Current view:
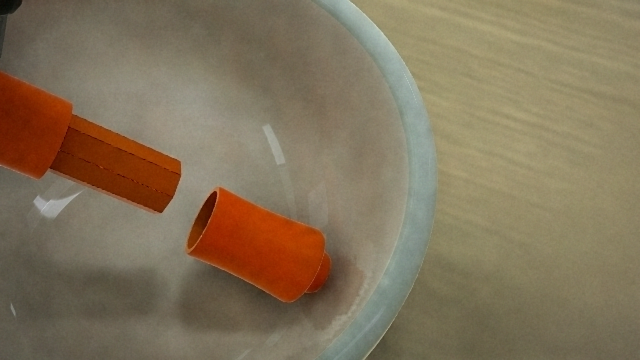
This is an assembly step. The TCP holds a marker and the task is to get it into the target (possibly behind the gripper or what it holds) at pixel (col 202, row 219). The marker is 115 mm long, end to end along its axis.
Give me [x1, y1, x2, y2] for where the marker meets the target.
[0, 40, 320, 360]
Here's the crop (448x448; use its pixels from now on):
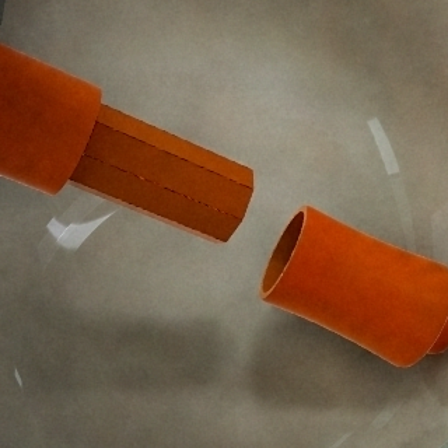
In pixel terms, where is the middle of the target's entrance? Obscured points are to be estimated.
(283, 251)
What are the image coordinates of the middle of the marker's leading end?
(233, 206)
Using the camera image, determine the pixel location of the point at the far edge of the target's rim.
(275, 247)
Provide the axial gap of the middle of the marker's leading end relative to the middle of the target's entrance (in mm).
11
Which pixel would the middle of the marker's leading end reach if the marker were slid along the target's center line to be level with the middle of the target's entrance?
(296, 235)
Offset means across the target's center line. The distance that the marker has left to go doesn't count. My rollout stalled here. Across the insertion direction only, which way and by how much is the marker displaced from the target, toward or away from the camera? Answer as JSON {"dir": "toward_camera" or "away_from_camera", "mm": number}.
{"dir": "toward_camera", "mm": 4}
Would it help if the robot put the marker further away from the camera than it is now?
Yes
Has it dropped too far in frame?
No
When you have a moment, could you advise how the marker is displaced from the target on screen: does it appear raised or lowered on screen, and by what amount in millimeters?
Raised, 3 mm
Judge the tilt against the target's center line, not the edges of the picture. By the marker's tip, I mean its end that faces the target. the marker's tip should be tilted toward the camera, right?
yes
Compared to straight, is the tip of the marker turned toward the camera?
No
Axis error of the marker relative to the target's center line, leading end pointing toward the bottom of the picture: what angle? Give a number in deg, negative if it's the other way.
-2
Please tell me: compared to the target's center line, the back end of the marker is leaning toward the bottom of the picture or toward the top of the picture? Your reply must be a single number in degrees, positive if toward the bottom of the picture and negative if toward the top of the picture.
2
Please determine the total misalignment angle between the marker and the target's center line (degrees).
11
